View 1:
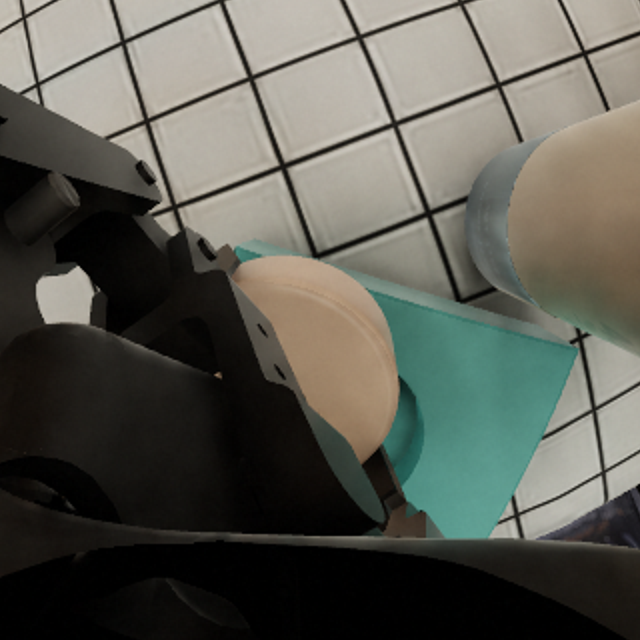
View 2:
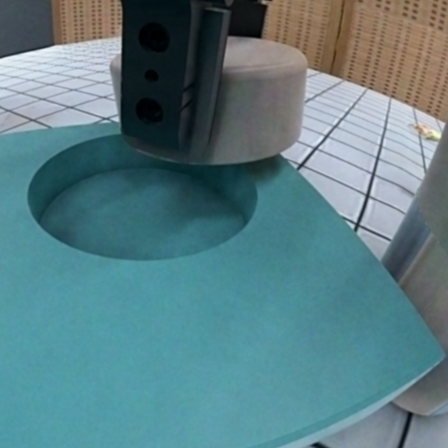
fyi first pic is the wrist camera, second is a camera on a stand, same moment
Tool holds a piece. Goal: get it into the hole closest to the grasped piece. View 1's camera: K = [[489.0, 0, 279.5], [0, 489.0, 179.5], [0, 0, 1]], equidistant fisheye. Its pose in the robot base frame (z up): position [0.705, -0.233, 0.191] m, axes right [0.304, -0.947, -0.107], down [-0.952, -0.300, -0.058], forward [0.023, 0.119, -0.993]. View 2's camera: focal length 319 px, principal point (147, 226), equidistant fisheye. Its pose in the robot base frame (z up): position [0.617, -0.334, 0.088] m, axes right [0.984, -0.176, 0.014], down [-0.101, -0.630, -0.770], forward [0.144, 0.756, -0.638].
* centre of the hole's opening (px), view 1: (324, 440)
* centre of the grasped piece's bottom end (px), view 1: (286, 356)
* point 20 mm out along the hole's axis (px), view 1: (322, 469)
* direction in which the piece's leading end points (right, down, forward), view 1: [0.15, -0.08, 0.99]
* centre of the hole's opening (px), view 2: (142, 177)
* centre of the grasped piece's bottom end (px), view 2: (211, 120)
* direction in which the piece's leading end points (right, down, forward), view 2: [0.13, 0.75, 0.65]
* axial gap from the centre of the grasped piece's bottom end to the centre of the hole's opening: 8.8 mm
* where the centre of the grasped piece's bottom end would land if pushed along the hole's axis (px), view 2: (208, 142)
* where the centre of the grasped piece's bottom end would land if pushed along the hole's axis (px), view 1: (289, 348)
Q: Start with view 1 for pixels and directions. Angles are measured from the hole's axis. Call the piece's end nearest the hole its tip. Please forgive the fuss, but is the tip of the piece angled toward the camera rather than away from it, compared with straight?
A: Yes
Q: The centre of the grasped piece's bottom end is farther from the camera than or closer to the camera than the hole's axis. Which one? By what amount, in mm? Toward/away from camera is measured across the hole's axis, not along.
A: closer, 31.4 mm
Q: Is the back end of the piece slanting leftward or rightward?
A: It slants leftward.
